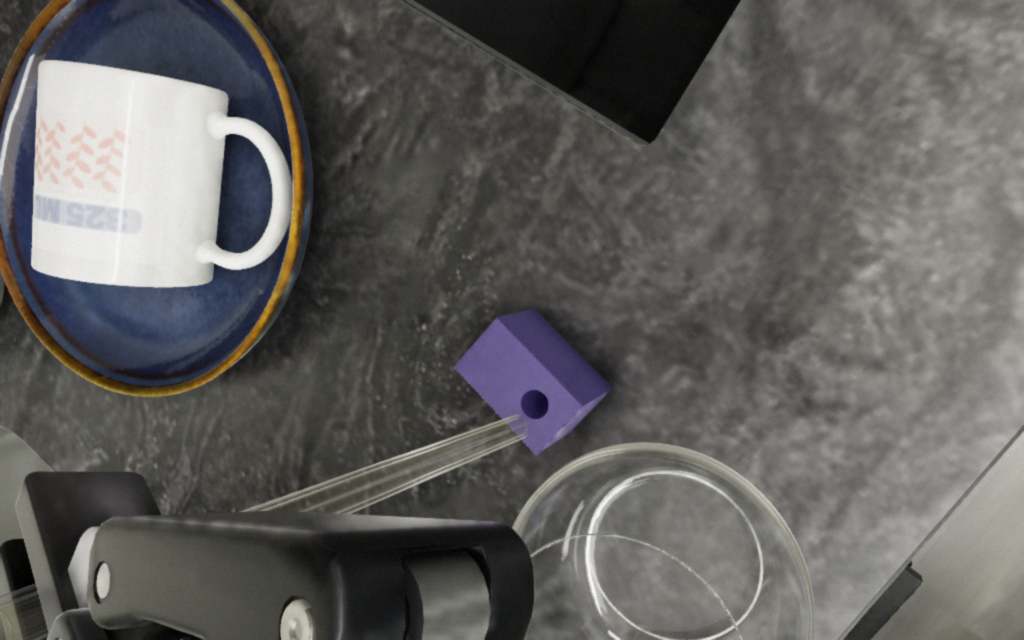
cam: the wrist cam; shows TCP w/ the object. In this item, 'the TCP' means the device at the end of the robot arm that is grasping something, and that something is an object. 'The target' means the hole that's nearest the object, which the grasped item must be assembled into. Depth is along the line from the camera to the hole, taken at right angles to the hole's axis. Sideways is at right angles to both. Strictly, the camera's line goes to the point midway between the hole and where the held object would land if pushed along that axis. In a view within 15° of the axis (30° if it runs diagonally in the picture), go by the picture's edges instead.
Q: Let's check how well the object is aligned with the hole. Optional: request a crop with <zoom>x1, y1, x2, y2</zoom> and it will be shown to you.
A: <zoom>460, 370, 580, 490</zoom>
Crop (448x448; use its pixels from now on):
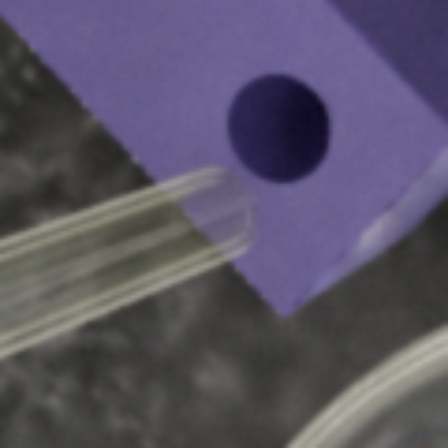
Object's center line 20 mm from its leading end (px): [137, 244]
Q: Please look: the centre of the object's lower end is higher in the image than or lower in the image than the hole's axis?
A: Lower
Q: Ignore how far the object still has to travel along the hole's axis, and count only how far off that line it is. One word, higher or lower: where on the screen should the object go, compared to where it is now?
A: higher
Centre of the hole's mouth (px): [278, 128]
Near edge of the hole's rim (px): [323, 104]
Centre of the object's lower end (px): [215, 213]
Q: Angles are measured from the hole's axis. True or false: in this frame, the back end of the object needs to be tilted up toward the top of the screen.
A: False
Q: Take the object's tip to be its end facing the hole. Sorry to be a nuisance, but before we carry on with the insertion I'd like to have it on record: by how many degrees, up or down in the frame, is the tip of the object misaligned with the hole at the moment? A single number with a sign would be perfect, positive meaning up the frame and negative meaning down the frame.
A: -3°
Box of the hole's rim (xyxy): [227, 74, 330, 182]
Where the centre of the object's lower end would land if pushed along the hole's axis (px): [246, 196]
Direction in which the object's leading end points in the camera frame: [0.40, -0.03, 0.92]
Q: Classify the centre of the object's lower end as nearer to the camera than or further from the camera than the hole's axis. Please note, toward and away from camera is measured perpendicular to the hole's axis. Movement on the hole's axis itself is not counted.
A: Further
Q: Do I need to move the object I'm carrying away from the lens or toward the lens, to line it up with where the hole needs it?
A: I need to move it toward the lens.
